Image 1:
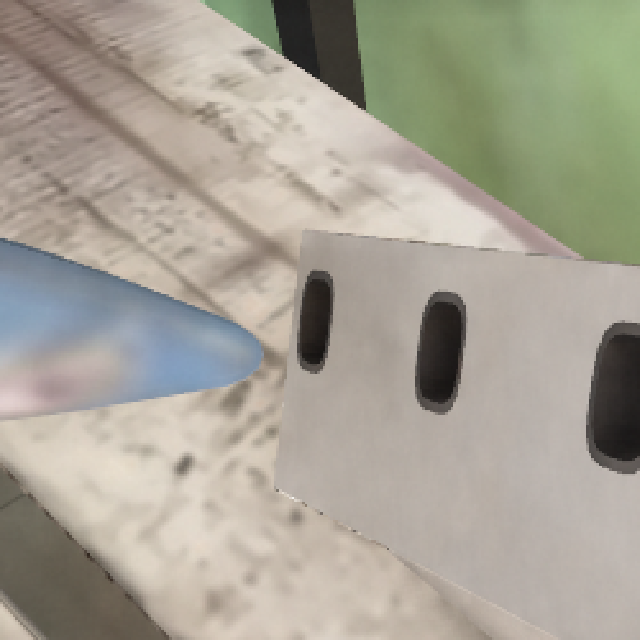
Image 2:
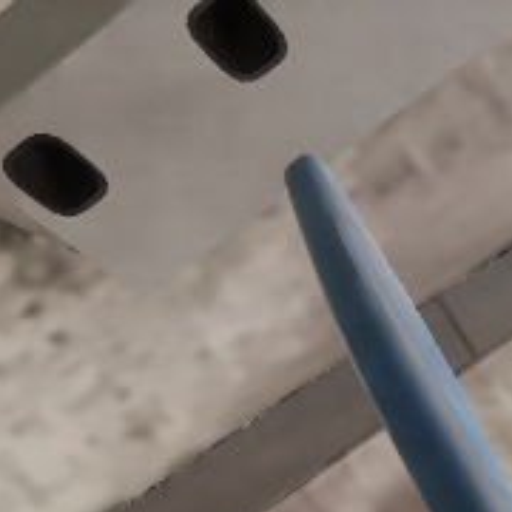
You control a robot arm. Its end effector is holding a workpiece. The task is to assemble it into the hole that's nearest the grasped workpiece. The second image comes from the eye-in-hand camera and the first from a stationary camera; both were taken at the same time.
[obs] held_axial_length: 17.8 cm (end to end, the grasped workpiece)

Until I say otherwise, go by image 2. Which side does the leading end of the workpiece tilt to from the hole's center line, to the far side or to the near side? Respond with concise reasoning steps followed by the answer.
Leading end at (300,162)
50 mm back along its center line: (436,434)
If it were straight, that would be at (439,449)
The difference has a component of 13.9 px to the near side
At about 4.83 px/mm, that's 13.9 / 4.83 = 2.9 mm
Its back end leans asin(2.9 / 50) = 3° that way, so its leading end points to the far side
So: Far side
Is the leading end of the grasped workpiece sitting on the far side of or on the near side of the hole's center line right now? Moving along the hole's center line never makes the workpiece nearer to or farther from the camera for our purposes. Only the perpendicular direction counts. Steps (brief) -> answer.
Image 2: leading end at (300,162), hole at (238,35)
Image 1: leading end at (259,356), hole at (440,352)
Let g be the gap along the axis, d the offset away from image 2's camera, and s the offset to the right in image 2
s ≈ 0.2 mm
In image 2 it looks 17.6 mm out along the axis: 0.65 g + 0.76 d = 17.6
In image 1 it looks 1.6 mm across the axis (down is positive): 0.94 d + 0.35 s = 1.6
Solving: g = 25.2 mm, d = 1.6 mm
So: Far side
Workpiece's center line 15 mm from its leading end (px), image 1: (118,342)
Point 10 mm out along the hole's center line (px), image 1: (377,348)
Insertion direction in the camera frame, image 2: [-0.35, -0.78, 0.52]
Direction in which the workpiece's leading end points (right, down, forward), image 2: [-0.34, -0.75, 0.57]
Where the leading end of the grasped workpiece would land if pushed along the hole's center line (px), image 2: (243,43)
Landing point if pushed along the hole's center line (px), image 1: (437,363)
